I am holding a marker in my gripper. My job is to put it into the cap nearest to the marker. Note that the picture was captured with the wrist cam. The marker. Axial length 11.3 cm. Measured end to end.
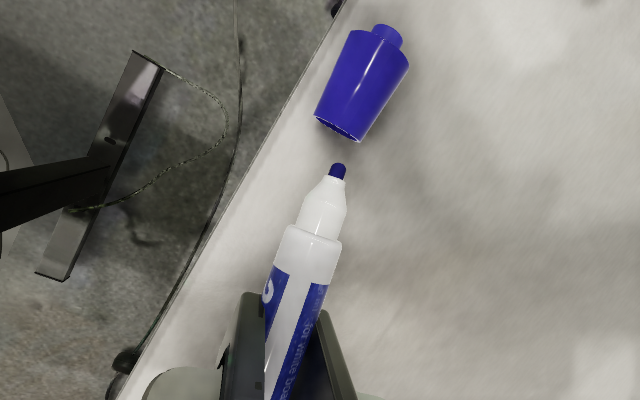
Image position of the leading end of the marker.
(340, 163)

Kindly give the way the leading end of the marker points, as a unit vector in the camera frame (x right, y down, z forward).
[0.34, -0.94, 0.07]

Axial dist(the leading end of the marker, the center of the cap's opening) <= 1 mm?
No

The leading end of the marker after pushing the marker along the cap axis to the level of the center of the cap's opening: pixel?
(353, 140)

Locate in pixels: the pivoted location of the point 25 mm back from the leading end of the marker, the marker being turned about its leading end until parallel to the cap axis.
(300, 235)

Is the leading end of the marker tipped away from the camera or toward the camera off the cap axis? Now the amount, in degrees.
13 degrees away

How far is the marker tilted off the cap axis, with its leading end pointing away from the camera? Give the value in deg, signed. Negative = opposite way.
13

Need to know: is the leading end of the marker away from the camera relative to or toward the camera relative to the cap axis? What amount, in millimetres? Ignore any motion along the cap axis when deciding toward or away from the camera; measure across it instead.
Can't tell exactly from this view: probably between 6 mm toward and 7 mm away. I'd look again from closer, or from another side.

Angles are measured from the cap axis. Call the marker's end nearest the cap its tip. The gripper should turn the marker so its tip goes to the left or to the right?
So the tip goes to the right.
